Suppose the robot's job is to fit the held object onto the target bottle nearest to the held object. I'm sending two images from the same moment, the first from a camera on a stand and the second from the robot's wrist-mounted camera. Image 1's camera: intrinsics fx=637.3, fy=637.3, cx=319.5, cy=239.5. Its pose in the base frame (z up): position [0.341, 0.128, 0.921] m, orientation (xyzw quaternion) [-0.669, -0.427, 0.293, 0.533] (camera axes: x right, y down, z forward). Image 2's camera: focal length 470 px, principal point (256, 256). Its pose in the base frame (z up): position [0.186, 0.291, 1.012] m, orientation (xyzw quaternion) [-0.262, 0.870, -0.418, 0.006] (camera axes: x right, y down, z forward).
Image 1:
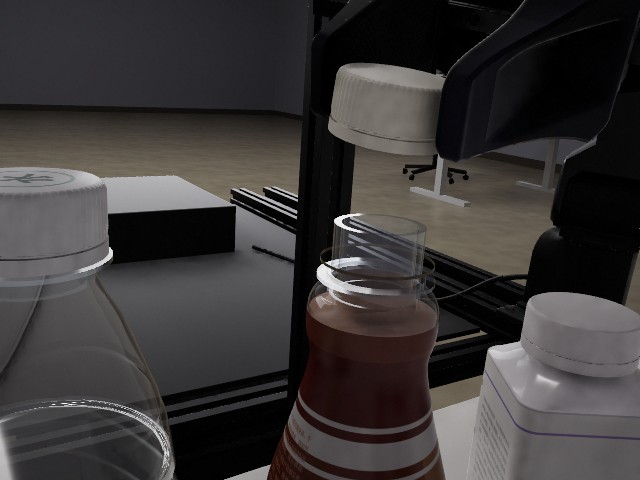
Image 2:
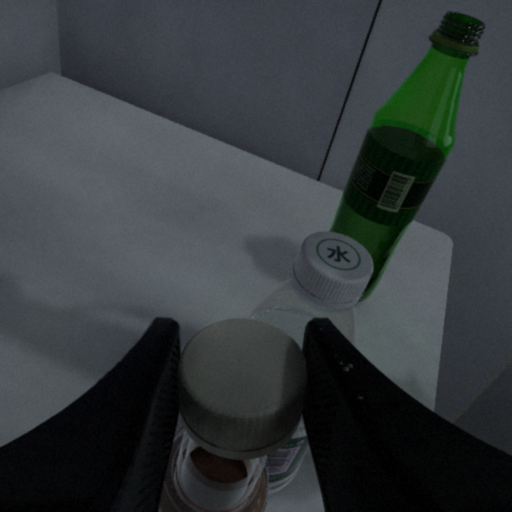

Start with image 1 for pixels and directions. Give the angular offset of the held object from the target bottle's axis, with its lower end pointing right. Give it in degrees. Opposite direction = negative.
-6
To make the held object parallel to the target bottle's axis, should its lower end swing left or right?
Right
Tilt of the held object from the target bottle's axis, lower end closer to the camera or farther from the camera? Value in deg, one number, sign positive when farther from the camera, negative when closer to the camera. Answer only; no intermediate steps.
9
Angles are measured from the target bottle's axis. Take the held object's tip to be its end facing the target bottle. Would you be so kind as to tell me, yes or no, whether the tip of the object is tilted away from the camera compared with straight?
Yes
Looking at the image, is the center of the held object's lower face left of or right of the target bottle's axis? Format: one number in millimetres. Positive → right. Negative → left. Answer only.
0
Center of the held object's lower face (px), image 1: (387, 136)
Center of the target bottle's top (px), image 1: (380, 224)
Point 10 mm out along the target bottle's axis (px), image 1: (383, 188)
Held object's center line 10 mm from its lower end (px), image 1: (394, 98)
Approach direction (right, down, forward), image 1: [-0.06, 0.96, 0.26]
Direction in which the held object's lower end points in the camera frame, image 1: [-0.14, 0.90, 0.41]
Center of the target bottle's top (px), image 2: (225, 446)
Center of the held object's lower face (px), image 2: (241, 402)
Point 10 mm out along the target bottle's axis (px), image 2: (231, 429)
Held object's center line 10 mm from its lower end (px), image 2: (242, 377)
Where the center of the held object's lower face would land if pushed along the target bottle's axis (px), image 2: (225, 445)
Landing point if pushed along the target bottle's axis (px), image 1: (379, 224)
